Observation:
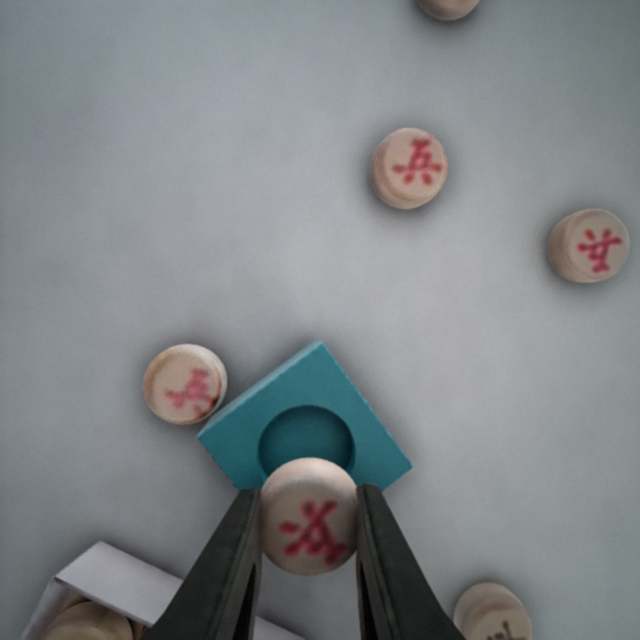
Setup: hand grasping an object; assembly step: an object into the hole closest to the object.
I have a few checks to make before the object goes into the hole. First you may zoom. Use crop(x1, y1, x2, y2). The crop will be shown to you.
crop(200, 340, 430, 570)
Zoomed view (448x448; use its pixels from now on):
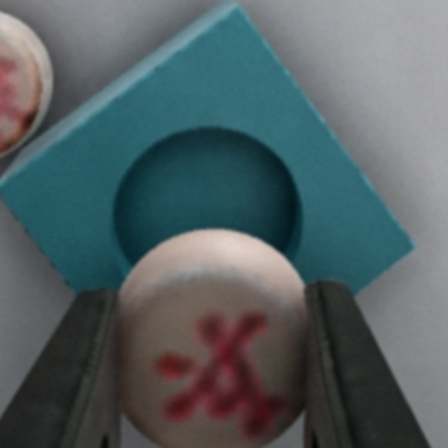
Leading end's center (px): (213, 317)
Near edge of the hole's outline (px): (195, 127)
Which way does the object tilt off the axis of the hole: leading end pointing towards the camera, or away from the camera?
Towards
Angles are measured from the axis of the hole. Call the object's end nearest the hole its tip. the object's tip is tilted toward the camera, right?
yes
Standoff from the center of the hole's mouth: 16.5 mm
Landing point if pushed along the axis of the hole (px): (207, 265)
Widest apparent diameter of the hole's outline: 196 px
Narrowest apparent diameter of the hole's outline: 189 px
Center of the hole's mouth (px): (207, 223)
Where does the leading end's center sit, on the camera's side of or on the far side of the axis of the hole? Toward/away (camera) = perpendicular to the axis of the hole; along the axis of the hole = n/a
Far side
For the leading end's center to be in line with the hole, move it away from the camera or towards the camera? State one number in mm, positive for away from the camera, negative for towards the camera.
-6.6
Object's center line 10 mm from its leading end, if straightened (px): (218, 359)
